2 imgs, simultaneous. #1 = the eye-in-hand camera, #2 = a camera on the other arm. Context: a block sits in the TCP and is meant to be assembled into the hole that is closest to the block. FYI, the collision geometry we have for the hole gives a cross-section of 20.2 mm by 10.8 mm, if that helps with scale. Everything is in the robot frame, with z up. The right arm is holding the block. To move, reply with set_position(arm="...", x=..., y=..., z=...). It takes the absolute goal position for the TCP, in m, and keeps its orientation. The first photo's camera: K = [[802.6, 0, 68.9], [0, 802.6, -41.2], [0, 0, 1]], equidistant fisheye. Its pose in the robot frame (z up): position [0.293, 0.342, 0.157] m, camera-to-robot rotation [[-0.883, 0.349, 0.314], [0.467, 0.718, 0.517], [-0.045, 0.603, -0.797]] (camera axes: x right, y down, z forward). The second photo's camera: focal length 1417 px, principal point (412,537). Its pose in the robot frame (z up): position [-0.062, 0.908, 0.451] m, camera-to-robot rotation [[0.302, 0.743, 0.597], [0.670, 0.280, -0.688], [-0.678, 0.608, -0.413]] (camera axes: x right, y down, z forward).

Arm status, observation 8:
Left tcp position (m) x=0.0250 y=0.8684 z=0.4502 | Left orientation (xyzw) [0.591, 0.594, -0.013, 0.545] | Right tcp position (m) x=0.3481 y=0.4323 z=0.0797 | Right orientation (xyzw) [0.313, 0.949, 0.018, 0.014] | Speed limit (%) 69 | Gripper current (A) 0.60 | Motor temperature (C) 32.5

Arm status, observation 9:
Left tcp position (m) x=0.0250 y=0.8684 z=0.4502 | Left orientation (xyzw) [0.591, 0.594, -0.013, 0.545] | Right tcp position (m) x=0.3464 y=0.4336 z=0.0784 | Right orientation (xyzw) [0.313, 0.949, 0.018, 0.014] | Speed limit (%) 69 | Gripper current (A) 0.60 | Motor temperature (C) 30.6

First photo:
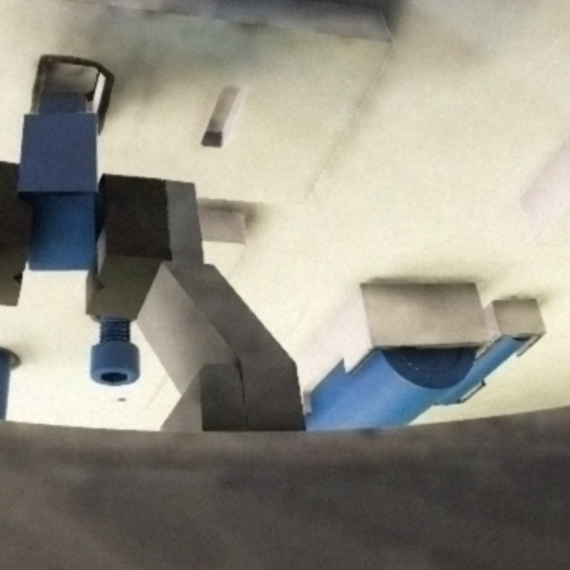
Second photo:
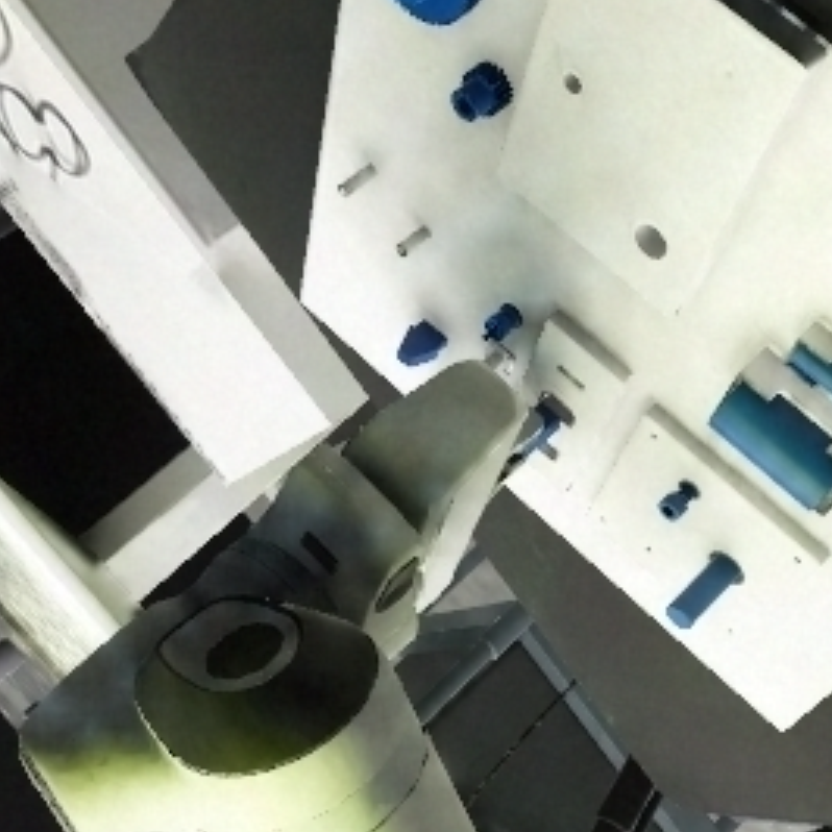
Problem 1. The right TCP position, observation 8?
x=0.3481 y=0.4323 z=0.0797
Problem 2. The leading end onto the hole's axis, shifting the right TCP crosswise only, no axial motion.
set_position(arm="right", x=0.3462, y=0.4345, z=0.0784)
